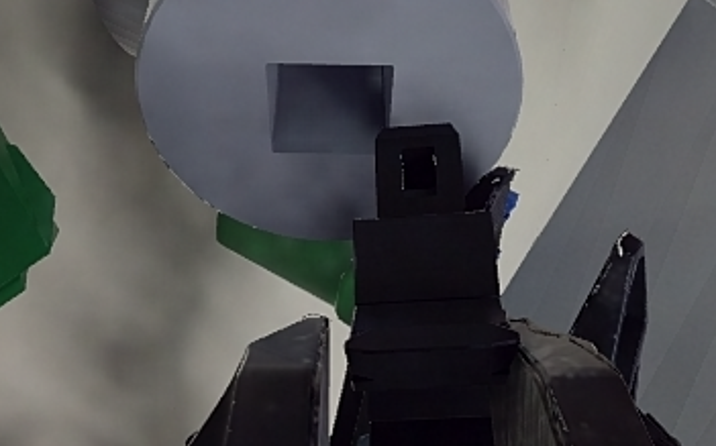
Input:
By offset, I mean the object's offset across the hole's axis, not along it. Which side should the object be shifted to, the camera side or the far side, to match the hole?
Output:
The far side, 1.5 mm.
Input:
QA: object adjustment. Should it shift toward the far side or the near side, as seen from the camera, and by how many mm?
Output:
Far side, 1.5 mm
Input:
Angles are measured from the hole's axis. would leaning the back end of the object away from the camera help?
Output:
no
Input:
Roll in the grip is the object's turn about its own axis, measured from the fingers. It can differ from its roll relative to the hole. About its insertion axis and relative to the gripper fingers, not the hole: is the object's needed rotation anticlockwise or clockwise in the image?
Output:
clockwise
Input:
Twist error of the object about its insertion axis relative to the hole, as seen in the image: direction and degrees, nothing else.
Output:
counterclockwise 7.3°
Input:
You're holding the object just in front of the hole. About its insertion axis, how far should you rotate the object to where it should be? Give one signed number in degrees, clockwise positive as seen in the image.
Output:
+7.3°
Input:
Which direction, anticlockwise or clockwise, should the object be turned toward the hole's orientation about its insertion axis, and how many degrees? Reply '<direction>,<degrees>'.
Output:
clockwise,7.3
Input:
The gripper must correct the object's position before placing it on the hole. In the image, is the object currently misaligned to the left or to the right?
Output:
To the right
